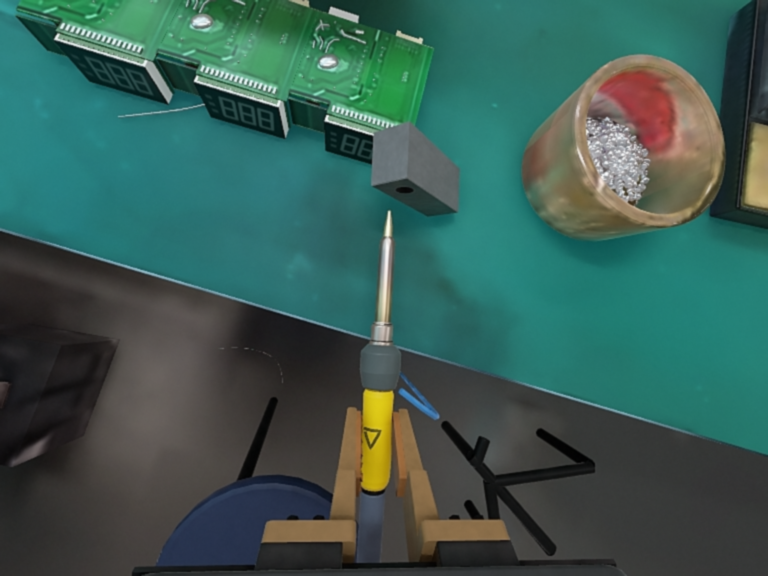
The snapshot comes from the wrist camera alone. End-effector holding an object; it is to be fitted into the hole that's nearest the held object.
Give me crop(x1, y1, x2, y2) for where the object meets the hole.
crop(340, 160, 440, 260)
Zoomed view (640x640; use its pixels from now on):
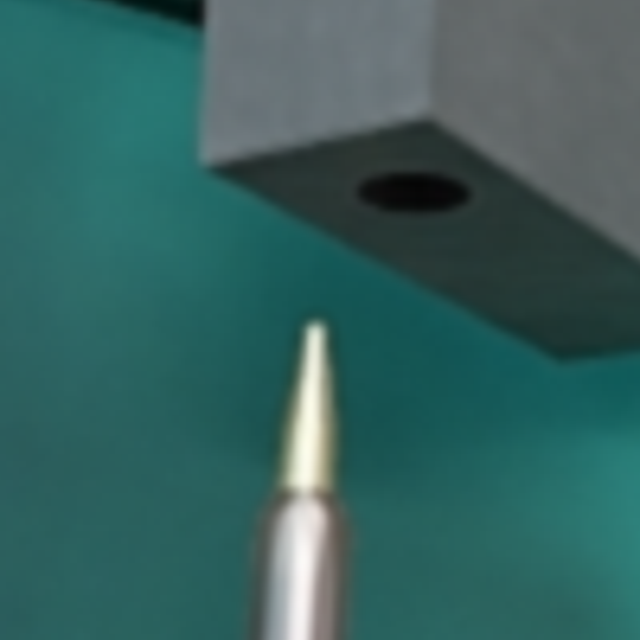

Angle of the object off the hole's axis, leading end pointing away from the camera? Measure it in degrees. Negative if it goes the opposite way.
0

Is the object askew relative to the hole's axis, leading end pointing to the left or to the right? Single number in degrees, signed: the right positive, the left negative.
1

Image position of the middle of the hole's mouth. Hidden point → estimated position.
(413, 193)

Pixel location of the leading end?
(316, 322)

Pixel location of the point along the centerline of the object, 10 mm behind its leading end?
(308, 447)

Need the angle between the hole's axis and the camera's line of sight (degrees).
70

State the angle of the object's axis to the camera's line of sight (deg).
73

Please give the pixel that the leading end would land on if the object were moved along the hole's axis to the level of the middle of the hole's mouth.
(321, 191)
